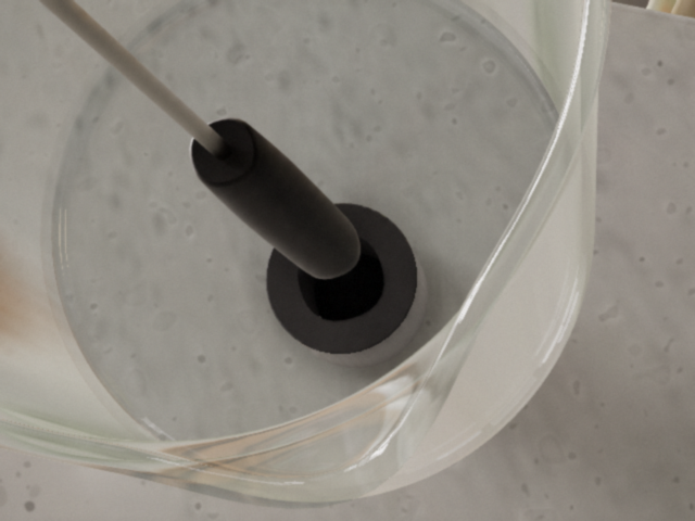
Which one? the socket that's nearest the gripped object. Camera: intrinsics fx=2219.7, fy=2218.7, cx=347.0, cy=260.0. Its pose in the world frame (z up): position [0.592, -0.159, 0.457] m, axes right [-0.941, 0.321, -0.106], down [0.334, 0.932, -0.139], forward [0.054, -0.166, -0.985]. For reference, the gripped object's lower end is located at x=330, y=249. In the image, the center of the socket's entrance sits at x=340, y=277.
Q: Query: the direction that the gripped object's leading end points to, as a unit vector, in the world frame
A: [-0.08, 0.08, -0.99]

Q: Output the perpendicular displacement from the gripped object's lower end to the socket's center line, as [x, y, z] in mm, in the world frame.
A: [1.0, 2.9, 0.0]

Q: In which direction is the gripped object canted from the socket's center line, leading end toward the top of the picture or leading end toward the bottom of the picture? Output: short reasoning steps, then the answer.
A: Leading end at x=330, y=249
50 mm back along its center line: x=266, y=190
If it were straight, that would be at x=296, y=205
The difference has a component of 15.9 px toward the top of the picture
At about 6.0 px/mm, that's 15.9 / 6.0 = 2.6 mm
Its tail end leans asin(2.6 / 50) = 3° that way, so its leading end points toward the bottom of the picture
Answer: down

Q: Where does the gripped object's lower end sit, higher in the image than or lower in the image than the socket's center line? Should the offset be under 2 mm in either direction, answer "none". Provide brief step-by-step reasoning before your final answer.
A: Leading end at x=330, y=249, socket at x=340, y=277
Gap along the axis ≈ 17.1 mm
Pushed straight in, it lands at x=340, y=261
Its miss has a component of 15.8 px toward the top of the picture
Scale that way ≈ 5.12 px/mm
Offset = 15.8 / 5.12 = 3.1 mm
Answer: higher

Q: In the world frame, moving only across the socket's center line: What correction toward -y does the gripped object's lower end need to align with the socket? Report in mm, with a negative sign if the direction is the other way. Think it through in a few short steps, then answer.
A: Move to the right ≈ 0.0 mm, along [-0.95, 0.32, 0.00]
Move toward the bottom of the picture ≈ 3.1 mm, along [0.32, 0.95, 0.00]
y: 0.0 × 0.32 + 3.1 × 0.95 = 2.9 mm
Answer: -2.9

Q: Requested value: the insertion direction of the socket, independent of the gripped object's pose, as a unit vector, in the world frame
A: [0.00, 0.00, -1.00]

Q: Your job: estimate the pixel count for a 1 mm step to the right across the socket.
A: 5.1

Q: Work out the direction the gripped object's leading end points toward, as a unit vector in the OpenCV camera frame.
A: [0.21, 0.19, 0.96]

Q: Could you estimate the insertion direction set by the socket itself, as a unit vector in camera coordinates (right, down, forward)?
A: [0.11, 0.14, 0.98]
